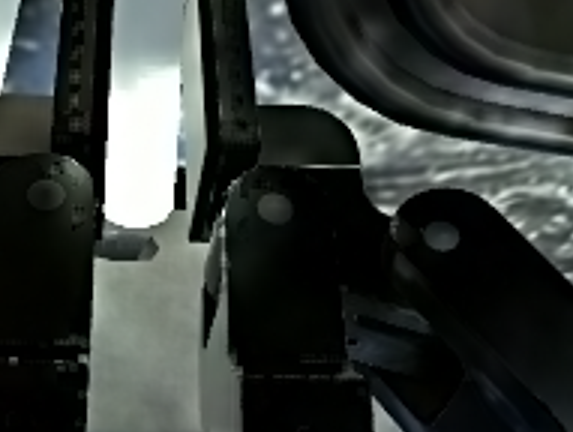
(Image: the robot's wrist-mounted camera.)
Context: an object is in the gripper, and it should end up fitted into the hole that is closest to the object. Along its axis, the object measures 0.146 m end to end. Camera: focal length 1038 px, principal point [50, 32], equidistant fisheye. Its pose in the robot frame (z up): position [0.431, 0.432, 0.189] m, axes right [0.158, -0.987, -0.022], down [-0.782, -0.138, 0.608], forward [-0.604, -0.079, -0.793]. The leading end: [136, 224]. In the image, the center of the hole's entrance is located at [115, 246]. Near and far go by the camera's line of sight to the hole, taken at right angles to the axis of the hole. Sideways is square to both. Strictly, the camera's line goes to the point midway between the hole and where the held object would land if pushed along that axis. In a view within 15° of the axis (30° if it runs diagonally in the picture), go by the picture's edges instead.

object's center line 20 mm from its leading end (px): [138, 153]
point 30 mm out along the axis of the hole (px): [151, 180]
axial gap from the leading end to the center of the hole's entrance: 11 mm
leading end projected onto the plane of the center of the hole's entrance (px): [124, 246]

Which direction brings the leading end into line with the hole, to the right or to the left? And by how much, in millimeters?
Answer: 1 mm left

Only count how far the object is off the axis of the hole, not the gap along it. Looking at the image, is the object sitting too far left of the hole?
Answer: No

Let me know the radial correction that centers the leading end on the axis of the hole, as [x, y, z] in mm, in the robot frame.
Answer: [-0.1, 1.8, 0.3]

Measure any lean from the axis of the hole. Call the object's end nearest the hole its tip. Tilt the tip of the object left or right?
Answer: Left

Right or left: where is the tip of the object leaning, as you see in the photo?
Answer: right

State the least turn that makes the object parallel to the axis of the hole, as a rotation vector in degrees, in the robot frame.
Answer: [4, -13, -11]

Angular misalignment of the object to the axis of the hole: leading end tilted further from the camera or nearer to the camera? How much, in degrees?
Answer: 7 degrees nearer

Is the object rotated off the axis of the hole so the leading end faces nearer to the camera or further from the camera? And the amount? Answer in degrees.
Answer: 7 degrees nearer
